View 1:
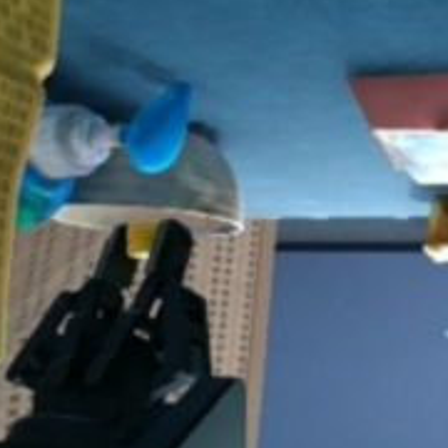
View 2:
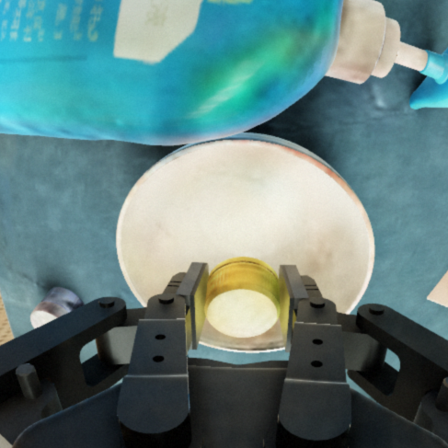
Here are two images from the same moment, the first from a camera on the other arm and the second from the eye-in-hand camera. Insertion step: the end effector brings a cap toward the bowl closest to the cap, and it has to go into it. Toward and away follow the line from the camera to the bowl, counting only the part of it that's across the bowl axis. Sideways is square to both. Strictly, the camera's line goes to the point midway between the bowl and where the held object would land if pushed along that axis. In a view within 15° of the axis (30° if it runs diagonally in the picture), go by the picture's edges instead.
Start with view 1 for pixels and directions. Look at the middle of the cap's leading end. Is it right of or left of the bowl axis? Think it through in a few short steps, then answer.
Leading end at x=155, y=226, bowl at x=145, y=222
Gap along the axis ≈ 1.4 mm
Pushed straight in, it lands at x=155, y=224
Its miss has a component of 10.3 px right
Scale that way ≈ 1.72 px/mm
Offset = 10.3 / 1.72 = 6.0 mm
=> right

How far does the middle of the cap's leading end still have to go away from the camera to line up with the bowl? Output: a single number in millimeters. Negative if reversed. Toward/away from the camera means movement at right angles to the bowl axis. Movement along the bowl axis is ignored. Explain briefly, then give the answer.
View 1: leading end at x=155, y=226, bowl at x=145, y=222
View 2: leading end at x=243, y=285, bowl at x=241, y=269
Let g be the gap along the axis, d the offset away from view 1's camera, and s the offset to the right in view 1
s ≈ 6.0 mm
In view 1 it looks 2.1 mm out along the axis: 0.99 g + 0.14 d = 2.1
In view 2 it looks 1.7 mm across the axis (right is positive): -0.63 d + 0.77 s = 1.7
Solving: g = 1.5 mm, d = 4.6 mm
=> -4.6
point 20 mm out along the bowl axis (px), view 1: x=141, y=254
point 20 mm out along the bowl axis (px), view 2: x=237, y=300
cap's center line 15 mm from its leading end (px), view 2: x=242, y=308
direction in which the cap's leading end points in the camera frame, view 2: [0.01, -0.46, 0.89]
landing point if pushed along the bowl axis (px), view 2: x=243, y=283
